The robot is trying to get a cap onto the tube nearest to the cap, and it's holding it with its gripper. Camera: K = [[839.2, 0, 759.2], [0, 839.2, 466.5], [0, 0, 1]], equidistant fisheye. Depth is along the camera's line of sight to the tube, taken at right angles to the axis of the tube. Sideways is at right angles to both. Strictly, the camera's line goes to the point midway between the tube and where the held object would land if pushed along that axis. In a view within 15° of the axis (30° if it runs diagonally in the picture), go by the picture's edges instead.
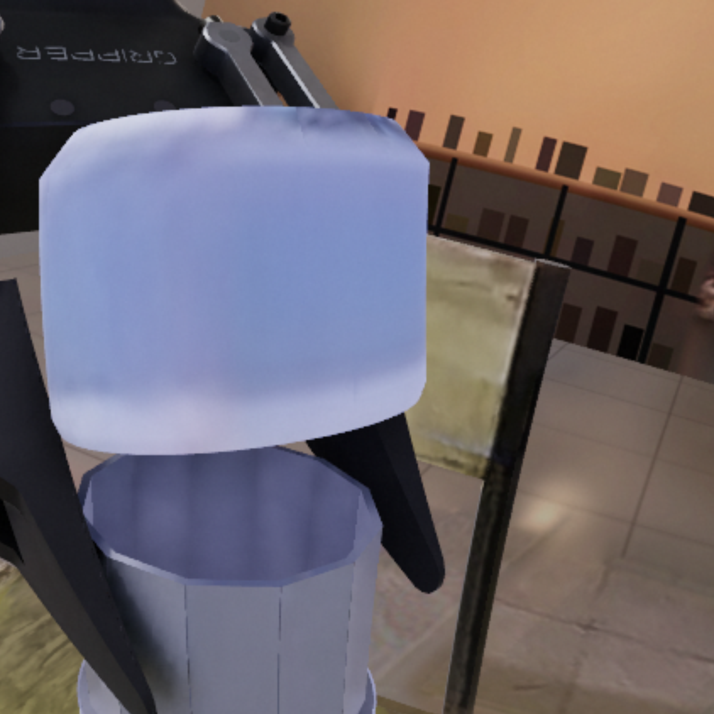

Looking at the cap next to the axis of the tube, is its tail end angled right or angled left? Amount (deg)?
Left, 10 deg
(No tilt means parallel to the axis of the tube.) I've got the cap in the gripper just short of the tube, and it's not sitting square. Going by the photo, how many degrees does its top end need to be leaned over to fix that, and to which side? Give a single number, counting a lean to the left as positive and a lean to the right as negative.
-10°
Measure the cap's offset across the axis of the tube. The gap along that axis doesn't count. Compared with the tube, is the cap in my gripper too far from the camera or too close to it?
It's too close to the camera.
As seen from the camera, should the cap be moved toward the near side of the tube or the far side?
far
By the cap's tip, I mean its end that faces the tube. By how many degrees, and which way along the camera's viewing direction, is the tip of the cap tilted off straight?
9° toward the camera
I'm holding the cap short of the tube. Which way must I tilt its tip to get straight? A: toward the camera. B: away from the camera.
B
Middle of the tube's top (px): [227, 500]
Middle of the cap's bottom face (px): [239, 402]
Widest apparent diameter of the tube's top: 307 px
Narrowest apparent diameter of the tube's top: 150 px
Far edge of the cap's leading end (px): [246, 370]
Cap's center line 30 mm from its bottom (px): [234, 168]
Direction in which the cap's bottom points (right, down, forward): [-0.07, 0.96, 0.28]
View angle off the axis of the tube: 63 deg
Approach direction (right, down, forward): [-0.30, 0.91, 0.30]
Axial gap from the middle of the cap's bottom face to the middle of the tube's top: 15 mm
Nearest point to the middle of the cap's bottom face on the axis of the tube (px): [235, 396]
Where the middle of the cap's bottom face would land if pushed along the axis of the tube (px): [231, 507]
